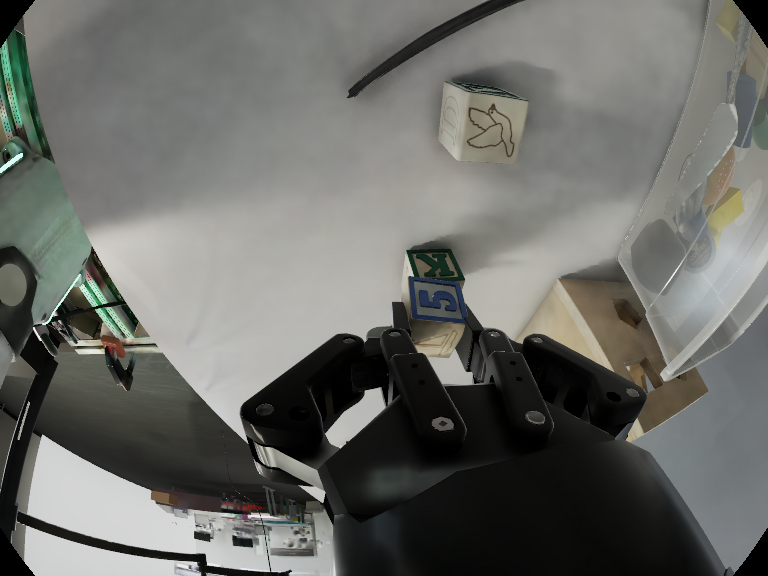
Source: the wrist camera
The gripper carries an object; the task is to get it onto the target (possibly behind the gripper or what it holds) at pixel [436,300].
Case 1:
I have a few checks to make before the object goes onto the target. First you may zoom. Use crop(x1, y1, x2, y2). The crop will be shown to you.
crop(380, 240, 510, 370)
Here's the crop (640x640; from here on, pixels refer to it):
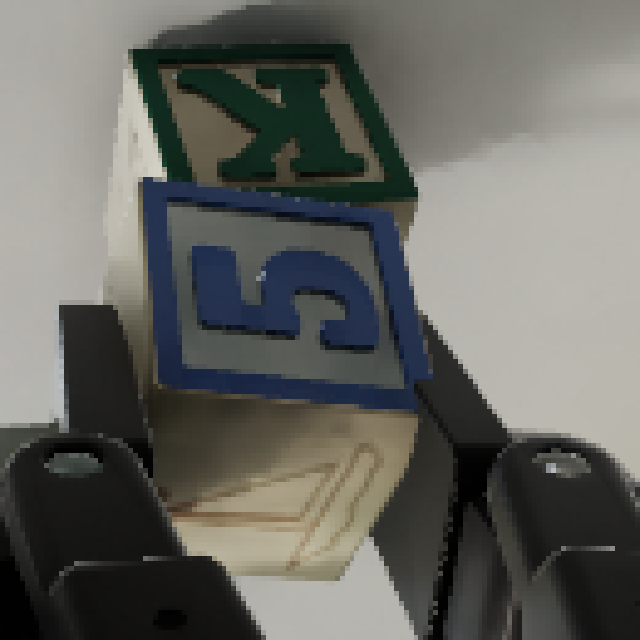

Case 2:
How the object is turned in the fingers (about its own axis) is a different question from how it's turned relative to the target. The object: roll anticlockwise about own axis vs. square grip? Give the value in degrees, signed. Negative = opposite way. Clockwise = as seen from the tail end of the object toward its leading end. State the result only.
-8

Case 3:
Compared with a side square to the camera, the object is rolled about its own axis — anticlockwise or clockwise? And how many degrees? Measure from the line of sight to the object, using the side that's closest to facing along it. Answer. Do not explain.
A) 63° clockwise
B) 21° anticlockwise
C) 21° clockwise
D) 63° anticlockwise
C

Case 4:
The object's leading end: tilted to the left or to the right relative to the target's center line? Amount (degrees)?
Right, 7°

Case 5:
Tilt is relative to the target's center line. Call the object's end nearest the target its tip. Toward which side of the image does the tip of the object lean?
Right

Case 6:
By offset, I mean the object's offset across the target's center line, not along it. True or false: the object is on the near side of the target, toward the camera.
True

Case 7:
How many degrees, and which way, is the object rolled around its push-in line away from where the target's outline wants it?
7° clockwise.

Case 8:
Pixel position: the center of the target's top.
(279, 297)

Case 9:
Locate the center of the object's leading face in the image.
(230, 286)

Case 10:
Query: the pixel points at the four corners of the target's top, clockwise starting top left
(176, 210), (425, 196), (367, 371), (143, 390)

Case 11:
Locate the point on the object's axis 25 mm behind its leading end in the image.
(252, 462)

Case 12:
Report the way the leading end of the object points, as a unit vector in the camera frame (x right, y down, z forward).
[0.00, -0.71, 0.70]

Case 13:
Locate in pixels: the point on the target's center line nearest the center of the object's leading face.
(284, 311)

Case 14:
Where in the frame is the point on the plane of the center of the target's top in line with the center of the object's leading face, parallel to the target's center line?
(225, 272)
